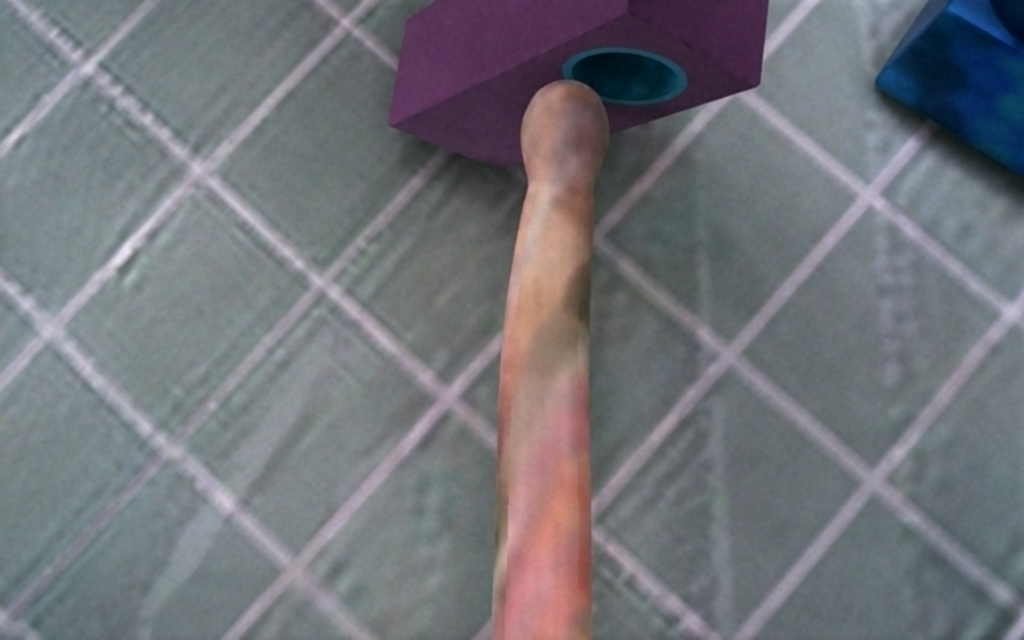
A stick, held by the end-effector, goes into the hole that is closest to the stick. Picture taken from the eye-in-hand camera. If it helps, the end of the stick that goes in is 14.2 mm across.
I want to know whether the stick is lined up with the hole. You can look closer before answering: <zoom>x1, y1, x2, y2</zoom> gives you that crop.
<zoom>340, 0, 770, 430</zoom>
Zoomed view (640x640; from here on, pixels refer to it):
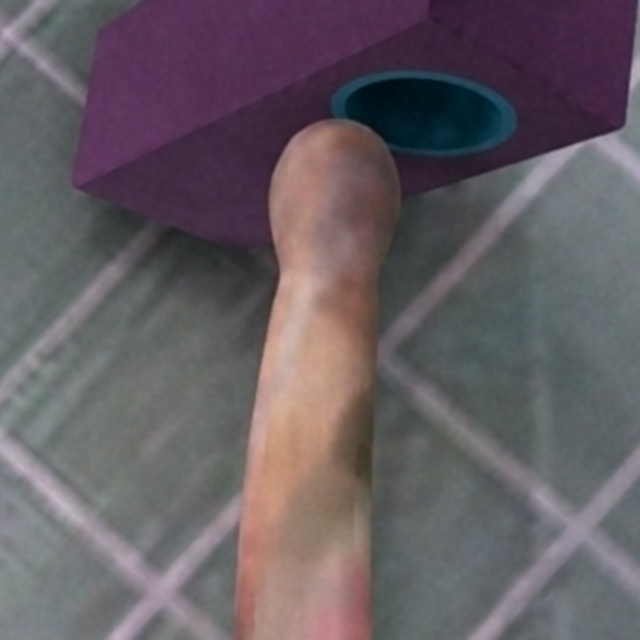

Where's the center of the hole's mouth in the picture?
(423, 115)

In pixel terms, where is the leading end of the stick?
(337, 125)

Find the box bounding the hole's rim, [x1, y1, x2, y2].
[344, 77, 502, 150]

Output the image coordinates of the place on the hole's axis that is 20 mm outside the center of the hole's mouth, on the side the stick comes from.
(399, 290)

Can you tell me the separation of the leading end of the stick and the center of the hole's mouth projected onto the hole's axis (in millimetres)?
2

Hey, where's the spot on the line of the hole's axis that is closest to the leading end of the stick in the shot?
(420, 134)

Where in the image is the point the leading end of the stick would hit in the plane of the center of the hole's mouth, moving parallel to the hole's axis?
(340, 107)

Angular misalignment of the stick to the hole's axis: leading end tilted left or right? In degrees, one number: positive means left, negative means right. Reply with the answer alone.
7

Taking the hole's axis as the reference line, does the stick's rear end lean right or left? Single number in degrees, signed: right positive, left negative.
7

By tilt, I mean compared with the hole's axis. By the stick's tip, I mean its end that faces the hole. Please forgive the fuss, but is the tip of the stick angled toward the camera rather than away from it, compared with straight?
No

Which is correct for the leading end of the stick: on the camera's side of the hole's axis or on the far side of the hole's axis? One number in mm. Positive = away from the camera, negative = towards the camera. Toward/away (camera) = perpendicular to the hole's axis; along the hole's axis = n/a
0

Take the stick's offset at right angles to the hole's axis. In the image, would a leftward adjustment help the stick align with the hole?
No
